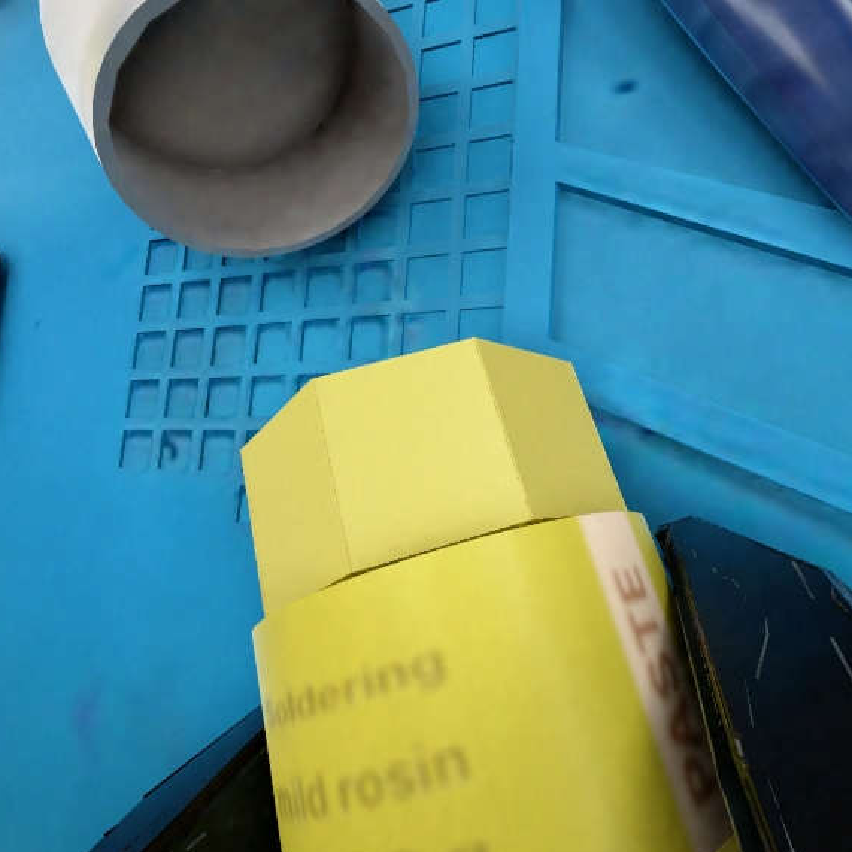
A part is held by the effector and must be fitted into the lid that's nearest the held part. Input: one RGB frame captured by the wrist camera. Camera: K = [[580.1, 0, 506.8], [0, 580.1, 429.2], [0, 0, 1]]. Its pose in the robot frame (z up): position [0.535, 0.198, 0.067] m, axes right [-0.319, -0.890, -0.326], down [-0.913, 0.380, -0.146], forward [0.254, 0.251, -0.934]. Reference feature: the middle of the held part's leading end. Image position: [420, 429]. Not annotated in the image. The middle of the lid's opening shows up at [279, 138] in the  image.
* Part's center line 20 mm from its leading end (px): [477, 648]
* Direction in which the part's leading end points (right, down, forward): [-0.29, -0.90, 0.34]
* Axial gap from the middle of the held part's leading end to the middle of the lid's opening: 0.0371 m
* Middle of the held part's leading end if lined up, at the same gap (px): [446, 406]

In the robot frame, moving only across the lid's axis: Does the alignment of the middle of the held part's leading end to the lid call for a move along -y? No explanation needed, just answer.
Yes

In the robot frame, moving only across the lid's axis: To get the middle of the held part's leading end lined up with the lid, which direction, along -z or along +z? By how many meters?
0.0005 m +z

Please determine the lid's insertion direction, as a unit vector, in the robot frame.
[0.97, 0.23, 0.02]

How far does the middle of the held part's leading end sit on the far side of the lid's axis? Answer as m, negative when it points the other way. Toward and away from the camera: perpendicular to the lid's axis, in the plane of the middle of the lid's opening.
0.0015

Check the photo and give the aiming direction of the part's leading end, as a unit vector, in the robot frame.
[1.00, 0.00, -0.09]

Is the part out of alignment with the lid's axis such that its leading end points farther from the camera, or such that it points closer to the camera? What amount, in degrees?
2° farther

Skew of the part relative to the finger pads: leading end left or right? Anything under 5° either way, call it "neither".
neither
